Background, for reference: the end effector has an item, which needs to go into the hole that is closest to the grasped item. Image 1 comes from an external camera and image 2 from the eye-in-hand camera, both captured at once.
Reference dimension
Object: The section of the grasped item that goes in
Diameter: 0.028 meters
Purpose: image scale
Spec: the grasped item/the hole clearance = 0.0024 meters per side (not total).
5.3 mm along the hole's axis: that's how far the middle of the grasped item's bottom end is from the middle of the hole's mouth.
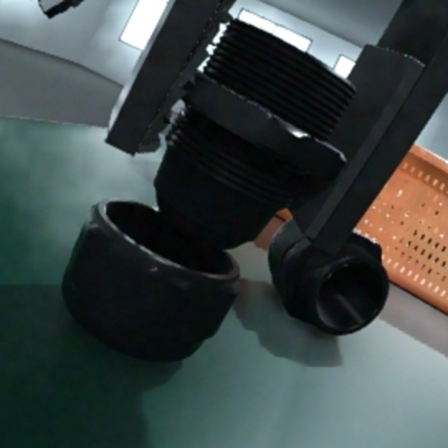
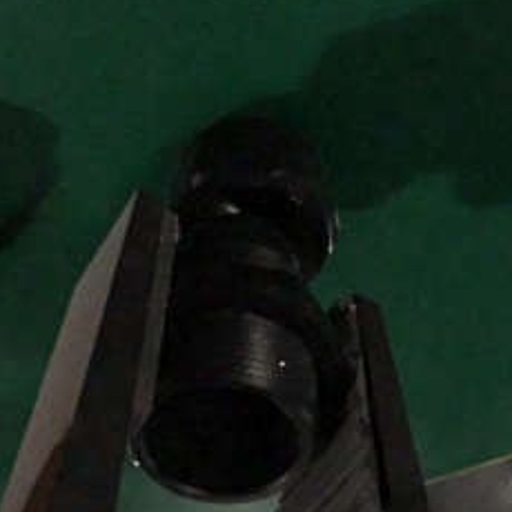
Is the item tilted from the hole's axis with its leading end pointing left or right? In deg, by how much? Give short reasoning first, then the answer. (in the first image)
Leading end at (195, 225)
30 mm back along its center line: (260, 113)
If it were straight, that would be at (254, 110)
The difference has a component of 5.8 px right
At about 4.44 px/mm, that's 5.8 / 4.44 = 1.3 mm
Its back end leans asin(1.3 / 30) = 2° that way, so its leading end points left
Final answer: left, 2°
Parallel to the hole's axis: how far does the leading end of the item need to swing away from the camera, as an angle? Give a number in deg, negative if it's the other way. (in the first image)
-2
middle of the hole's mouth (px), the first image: (170, 235)
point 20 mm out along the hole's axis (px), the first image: (208, 161)
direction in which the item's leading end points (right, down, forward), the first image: [-0.48, 0.85, 0.23]
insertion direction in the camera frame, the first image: [-0.44, 0.88, 0.19]
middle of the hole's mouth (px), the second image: (248, 243)
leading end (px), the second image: (235, 249)
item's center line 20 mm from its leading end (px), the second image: (230, 322)
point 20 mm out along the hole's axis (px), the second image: (244, 316)
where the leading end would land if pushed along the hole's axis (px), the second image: (236, 232)
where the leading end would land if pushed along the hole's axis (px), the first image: (185, 244)
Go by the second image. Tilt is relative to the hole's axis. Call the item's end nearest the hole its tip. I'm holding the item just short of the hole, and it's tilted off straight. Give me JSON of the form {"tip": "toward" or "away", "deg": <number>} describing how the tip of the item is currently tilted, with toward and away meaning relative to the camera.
{"tip": "away", "deg": 4}
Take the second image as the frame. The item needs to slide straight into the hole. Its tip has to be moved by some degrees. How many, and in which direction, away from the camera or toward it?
4 degrees, toward the camera.
